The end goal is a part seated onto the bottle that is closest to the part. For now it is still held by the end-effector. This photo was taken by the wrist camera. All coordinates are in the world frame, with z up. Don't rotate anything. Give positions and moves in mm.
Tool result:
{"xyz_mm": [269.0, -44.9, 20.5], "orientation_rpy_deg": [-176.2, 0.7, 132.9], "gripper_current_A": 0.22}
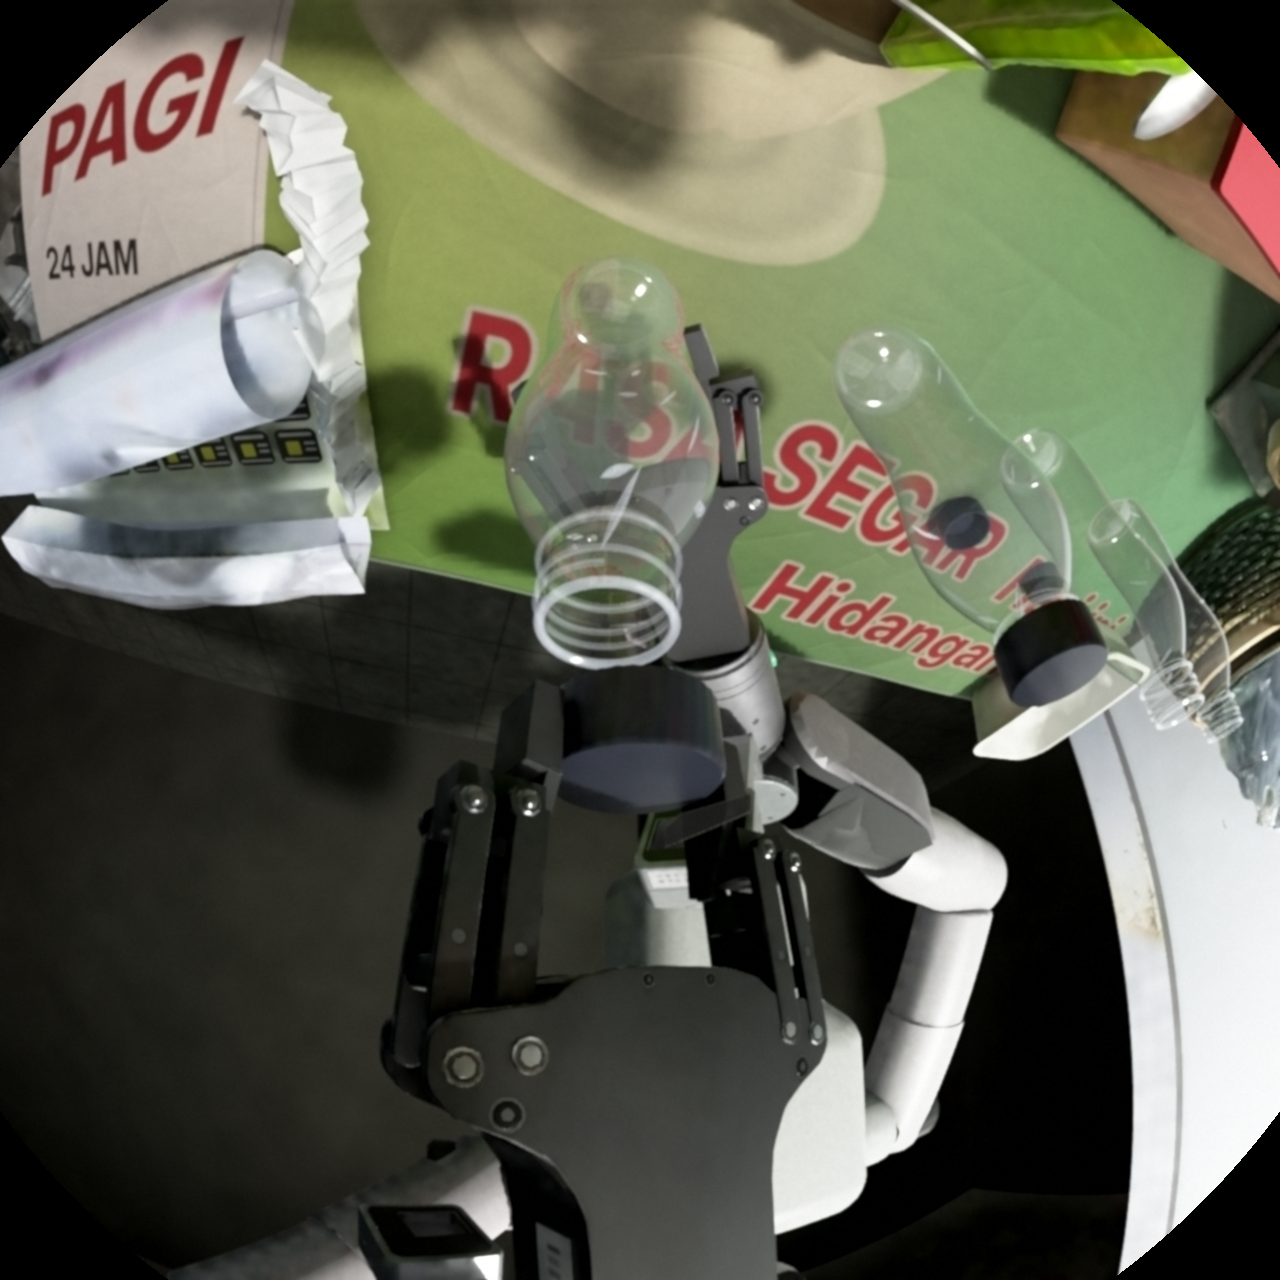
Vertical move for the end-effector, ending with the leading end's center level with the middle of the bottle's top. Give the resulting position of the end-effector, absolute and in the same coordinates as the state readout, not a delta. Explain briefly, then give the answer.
Now at [269.0, -44.9, 20.5]
Move by [0.0, 0.0, -13.0]
x: 269.0 + 0.0 = 269.0
y: -44.9 + 0.0 = -44.9
z: 20.5 - 13.0 = 7.5
=> [269.0, -44.9, 7.5]
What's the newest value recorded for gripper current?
0.22 A
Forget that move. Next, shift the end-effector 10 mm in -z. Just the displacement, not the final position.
[0.0, 0.0, -10.0]
